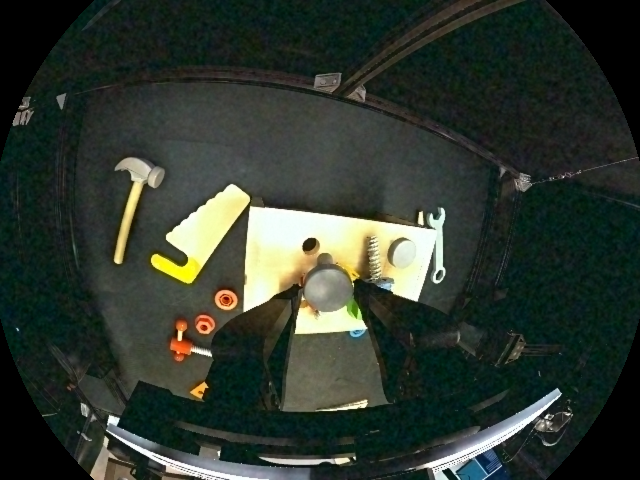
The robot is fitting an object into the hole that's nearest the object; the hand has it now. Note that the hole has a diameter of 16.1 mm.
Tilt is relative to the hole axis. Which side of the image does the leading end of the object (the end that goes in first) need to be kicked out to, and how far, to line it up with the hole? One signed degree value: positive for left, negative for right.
15.9°
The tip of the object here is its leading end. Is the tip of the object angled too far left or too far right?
Too far right
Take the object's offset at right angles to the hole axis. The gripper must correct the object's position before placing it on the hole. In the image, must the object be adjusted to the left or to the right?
To the left
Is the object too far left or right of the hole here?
right
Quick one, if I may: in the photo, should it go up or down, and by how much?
Up, 9.8 mm
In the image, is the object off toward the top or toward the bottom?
Bottom
